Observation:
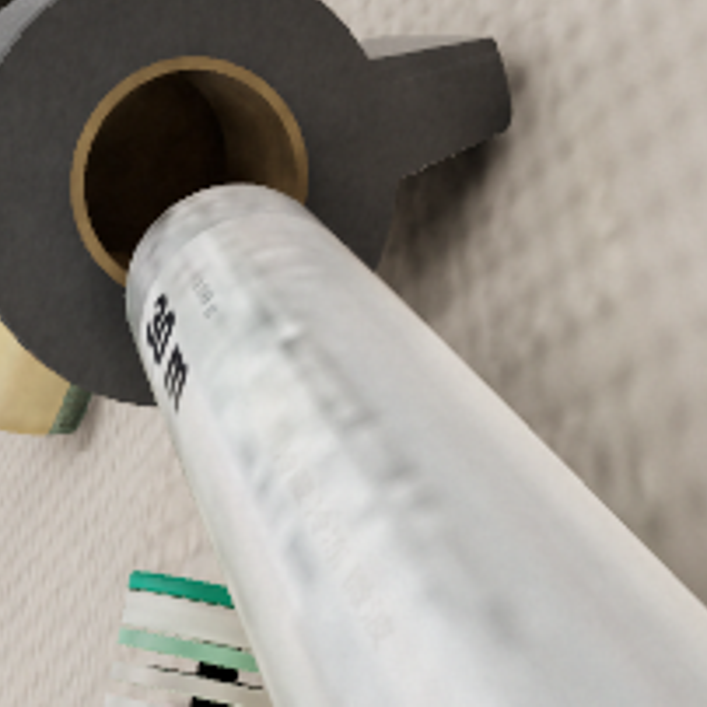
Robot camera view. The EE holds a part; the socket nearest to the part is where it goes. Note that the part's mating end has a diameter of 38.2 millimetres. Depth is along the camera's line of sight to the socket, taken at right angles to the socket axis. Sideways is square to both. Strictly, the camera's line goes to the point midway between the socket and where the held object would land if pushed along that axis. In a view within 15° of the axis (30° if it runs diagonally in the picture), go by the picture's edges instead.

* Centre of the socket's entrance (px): (193, 180)
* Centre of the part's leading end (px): (230, 283)
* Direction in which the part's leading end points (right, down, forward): [-0.25, -0.21, 0.95]
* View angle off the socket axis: 19°
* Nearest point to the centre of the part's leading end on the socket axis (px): (202, 184)

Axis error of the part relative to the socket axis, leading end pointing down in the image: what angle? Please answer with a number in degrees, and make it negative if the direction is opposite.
-11

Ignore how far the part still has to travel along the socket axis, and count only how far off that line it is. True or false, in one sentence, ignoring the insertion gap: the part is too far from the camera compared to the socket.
True, it is too far from the camera.
